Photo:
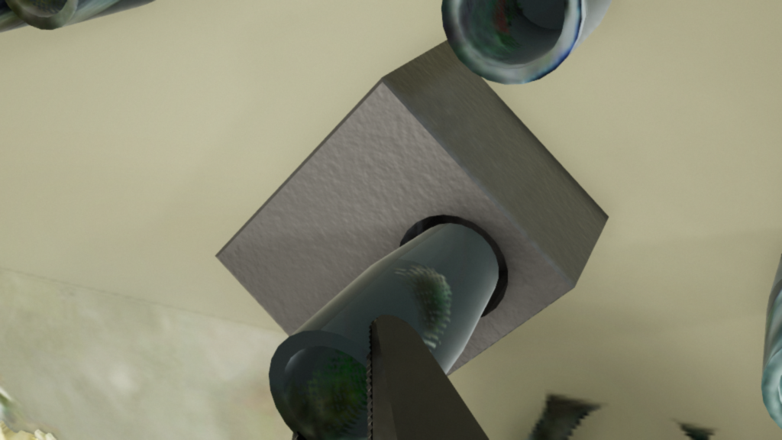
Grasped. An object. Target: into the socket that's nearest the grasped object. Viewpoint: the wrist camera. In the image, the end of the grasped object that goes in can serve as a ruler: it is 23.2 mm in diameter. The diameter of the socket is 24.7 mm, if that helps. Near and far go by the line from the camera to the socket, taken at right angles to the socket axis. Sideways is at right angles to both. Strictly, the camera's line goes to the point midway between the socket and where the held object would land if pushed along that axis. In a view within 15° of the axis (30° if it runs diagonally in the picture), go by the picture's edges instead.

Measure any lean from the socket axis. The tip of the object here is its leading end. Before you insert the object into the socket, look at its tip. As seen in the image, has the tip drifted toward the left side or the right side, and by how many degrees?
The right side, 2 degrees
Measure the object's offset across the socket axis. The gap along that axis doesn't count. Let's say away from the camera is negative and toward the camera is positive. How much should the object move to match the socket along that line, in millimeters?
-3.4 mm
